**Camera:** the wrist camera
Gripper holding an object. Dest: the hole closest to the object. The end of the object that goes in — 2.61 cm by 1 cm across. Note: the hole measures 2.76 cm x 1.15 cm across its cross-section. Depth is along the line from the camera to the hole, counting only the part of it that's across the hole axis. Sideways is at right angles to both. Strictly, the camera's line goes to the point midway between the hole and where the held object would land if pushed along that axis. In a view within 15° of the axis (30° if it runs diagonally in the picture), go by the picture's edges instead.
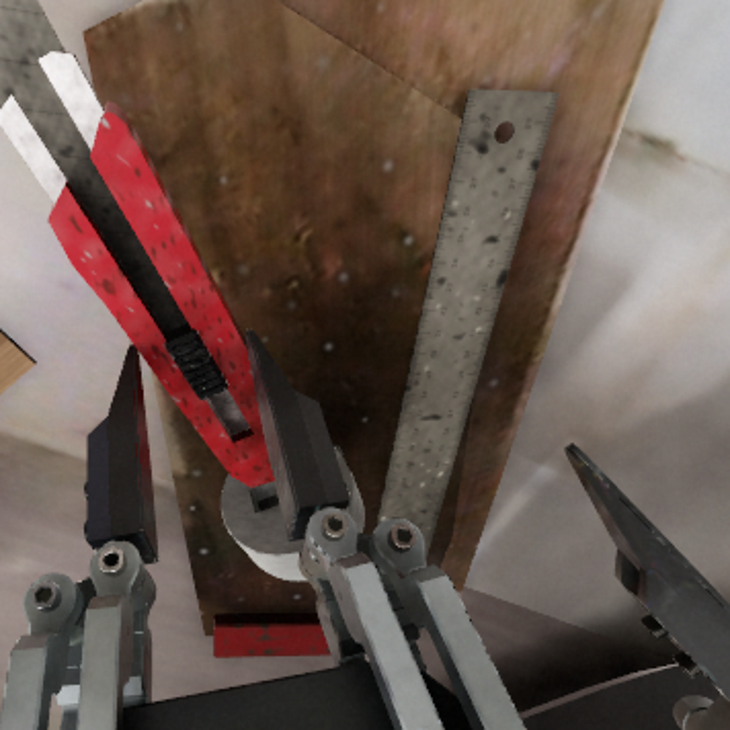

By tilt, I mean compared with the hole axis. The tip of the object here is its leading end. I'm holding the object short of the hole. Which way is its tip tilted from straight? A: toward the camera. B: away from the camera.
A
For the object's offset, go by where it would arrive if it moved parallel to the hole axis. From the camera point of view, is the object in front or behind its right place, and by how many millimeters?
Behind, 2 mm
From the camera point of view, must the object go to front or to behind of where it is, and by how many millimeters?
To front, 2 mm
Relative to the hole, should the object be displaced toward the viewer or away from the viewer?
Toward the viewer
